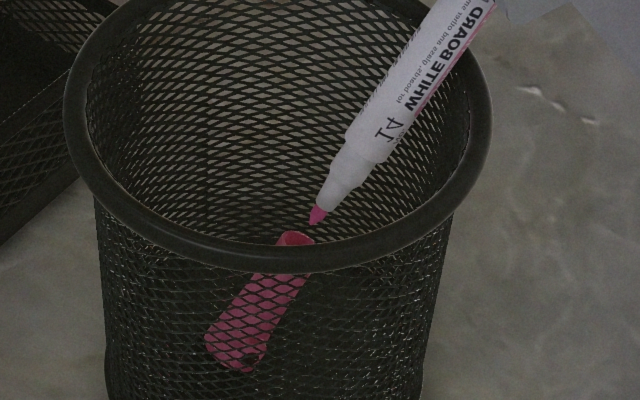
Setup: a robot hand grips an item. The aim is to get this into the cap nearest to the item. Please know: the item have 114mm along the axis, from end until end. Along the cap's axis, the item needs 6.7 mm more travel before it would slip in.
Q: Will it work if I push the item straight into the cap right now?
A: Yes. It's lined up and straight, so guide it straight in.
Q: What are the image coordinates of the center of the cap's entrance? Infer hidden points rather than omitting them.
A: (302, 246)
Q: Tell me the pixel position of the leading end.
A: (310, 224)
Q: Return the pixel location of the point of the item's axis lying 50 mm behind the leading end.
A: (428, 57)
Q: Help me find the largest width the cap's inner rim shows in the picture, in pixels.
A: 40 px
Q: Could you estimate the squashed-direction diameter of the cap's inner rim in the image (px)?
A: 21 px
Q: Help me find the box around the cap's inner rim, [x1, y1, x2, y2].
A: [284, 232, 319, 260]
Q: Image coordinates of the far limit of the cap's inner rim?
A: (307, 238)
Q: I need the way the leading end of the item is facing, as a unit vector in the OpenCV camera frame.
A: [-0.50, 0.72, 0.48]
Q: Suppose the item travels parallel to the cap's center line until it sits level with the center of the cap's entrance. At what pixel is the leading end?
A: (296, 244)
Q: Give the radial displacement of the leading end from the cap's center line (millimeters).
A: 1.6 mm
